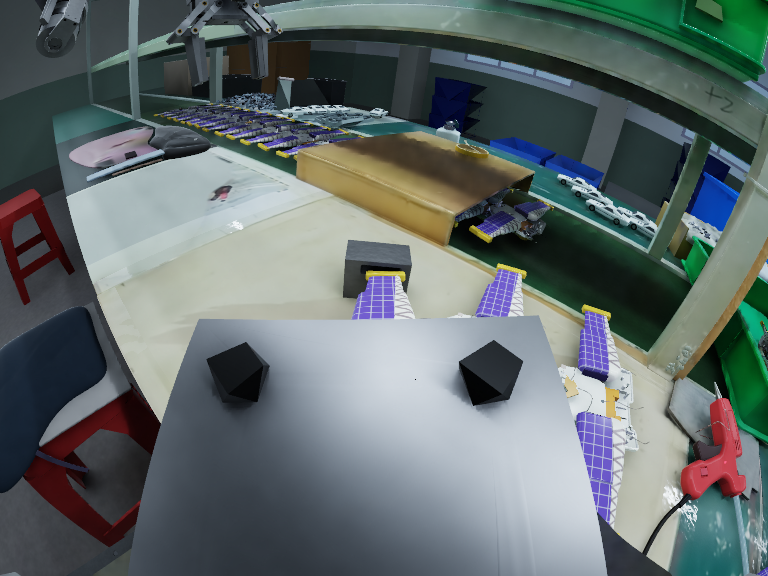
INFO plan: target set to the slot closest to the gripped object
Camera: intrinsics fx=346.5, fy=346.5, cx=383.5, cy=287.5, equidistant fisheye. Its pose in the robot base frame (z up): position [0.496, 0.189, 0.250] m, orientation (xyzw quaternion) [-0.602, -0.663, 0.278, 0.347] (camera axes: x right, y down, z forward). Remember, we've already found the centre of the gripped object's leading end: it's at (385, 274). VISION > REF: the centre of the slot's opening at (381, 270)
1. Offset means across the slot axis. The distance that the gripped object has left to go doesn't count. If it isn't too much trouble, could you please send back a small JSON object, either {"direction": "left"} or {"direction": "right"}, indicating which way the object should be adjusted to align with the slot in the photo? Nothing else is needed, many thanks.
{"direction": "left"}
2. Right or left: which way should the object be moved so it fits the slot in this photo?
left
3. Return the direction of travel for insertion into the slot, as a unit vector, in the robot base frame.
[-1.00, -0.04, 0.00]
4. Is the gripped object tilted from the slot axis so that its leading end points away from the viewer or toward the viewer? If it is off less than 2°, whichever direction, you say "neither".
away
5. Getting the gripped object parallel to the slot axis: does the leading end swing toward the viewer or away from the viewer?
toward
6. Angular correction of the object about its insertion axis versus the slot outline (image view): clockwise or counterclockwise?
clockwise
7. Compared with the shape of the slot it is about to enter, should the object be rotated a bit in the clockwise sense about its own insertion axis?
Yes
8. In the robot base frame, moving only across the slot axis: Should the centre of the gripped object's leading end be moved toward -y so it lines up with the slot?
yes
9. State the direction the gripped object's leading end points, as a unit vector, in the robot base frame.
[-0.97, -0.01, -0.23]
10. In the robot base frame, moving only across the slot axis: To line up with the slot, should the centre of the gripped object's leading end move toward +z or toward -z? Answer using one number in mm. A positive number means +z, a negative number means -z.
+0.8
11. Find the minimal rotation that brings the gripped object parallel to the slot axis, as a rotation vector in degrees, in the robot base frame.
[-1, 13, 2]
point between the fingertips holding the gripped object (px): (383, 522)
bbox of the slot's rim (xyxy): [360, 264, 402, 277]
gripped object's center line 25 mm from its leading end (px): (385, 283)
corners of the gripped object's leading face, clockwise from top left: (366, 270), (404, 271), (404, 278), (366, 277)
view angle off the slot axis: 35°
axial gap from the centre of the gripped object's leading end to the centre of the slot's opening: 4.3 mm
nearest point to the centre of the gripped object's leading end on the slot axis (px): (381, 273)
